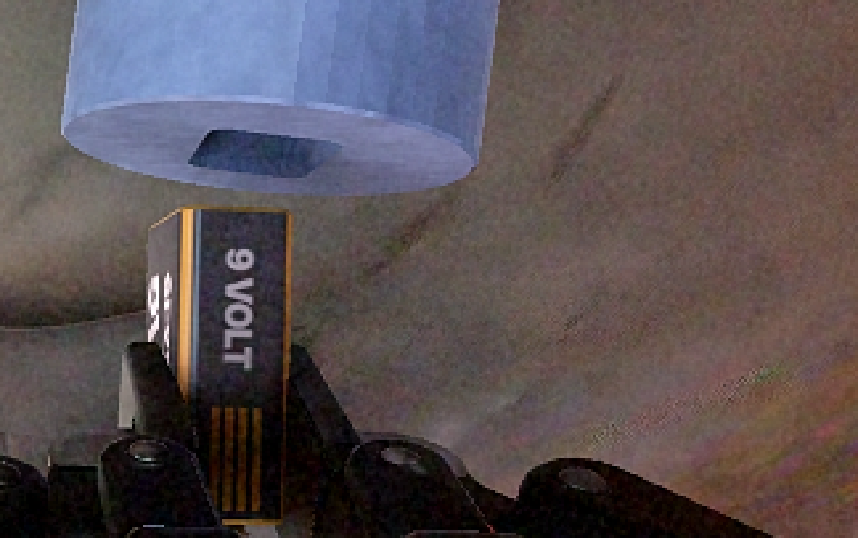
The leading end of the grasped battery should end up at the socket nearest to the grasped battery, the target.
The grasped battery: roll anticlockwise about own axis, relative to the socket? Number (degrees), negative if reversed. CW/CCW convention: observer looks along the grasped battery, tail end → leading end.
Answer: -7
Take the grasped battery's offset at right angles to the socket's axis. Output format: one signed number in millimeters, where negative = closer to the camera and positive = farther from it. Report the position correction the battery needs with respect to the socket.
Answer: -4.1
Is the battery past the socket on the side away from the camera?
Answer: Yes
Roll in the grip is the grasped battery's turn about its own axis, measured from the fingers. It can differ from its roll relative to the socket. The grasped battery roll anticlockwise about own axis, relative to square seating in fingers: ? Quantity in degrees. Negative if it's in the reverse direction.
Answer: -5
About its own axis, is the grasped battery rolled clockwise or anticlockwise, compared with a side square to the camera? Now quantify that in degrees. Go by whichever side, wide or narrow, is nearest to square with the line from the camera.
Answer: Clockwise, 15°
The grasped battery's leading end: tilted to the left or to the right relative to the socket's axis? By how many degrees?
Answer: Left, 6°
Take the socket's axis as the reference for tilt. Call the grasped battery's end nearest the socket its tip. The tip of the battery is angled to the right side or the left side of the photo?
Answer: It is angled to the left side.
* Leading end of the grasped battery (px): (216, 219)
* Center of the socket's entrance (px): (259, 155)
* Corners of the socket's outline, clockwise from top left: (211, 126), (348, 143), (300, 179), (185, 165)
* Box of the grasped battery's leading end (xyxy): [144, 203, 299, 232]
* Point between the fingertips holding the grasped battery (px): (208, 397)
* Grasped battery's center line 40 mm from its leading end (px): (210, 480)
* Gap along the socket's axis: 9.4 mm
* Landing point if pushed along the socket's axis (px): (224, 158)
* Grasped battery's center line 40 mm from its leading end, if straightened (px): (182, 477)
